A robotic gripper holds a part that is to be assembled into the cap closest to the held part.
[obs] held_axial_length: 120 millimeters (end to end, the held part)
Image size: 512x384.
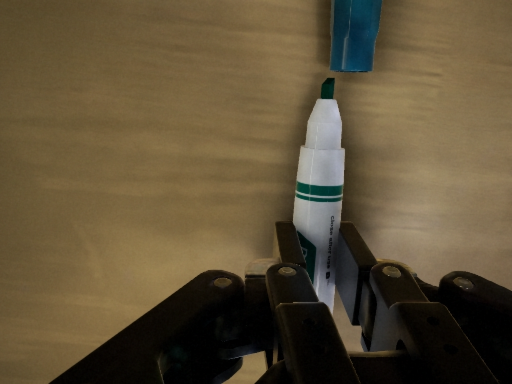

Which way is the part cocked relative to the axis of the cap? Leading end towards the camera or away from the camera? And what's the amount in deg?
Away, 1°
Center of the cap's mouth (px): (350, 71)
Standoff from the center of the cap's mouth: 2.1 mm
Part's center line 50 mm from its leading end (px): (317, 215)

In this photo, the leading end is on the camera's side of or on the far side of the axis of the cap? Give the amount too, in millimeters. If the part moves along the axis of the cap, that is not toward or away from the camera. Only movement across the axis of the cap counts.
Hard to tell from this view: probably between 20.0 mm to the camera's side and 7.0 mm to the far side. A closer look or another angle would help.

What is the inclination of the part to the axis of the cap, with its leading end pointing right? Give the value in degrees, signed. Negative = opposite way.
1

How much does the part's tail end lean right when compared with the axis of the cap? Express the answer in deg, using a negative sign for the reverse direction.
-1
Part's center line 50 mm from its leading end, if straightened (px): (320, 215)

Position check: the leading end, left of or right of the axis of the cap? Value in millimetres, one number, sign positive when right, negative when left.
-7.0

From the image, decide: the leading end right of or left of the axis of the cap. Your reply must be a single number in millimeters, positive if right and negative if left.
-7.0
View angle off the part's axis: 87°
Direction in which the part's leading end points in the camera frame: [0.05, -0.98, -0.20]
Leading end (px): (329, 77)
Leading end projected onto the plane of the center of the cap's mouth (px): (330, 71)
